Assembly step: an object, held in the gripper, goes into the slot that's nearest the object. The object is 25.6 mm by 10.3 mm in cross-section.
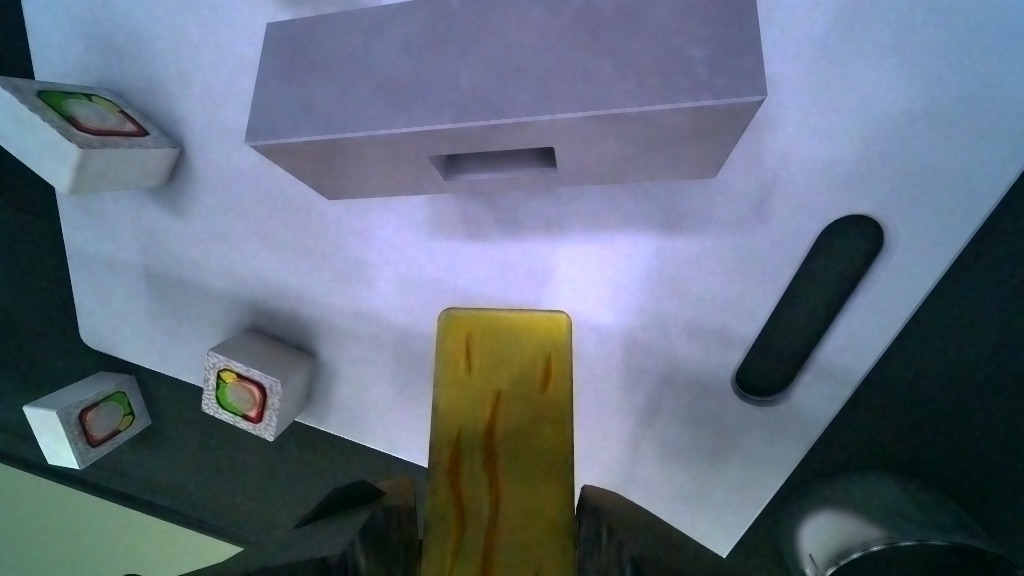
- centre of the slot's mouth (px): x=494, y=165
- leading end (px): x=504, y=312
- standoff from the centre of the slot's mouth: 32 mm
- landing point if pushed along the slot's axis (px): x=509, y=170
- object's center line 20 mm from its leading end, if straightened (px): x=501, y=415
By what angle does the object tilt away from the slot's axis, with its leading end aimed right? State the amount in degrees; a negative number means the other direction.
-1
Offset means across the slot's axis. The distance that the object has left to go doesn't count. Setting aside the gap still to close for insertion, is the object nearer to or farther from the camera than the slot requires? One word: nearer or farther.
farther
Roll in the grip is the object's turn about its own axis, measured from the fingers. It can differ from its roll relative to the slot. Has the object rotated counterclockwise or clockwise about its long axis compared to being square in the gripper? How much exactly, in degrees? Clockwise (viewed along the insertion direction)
5° clockwise
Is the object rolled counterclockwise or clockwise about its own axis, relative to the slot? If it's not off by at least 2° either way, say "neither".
clockwise
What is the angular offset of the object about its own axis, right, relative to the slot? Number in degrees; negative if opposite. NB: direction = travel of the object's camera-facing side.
14
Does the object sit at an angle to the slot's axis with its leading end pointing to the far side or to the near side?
far side
